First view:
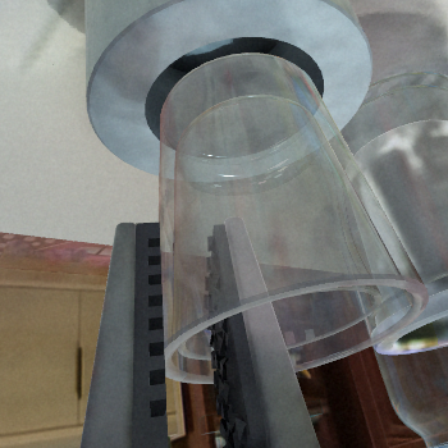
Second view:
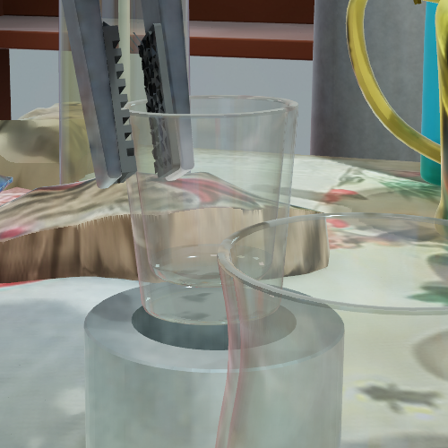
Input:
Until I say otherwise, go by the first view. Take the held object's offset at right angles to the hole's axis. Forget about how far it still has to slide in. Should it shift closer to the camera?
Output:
No

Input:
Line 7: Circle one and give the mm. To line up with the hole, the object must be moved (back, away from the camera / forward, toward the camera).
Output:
Back, away from the camera, 2 mm

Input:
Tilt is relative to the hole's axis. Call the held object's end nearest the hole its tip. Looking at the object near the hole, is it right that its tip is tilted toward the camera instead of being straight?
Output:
No
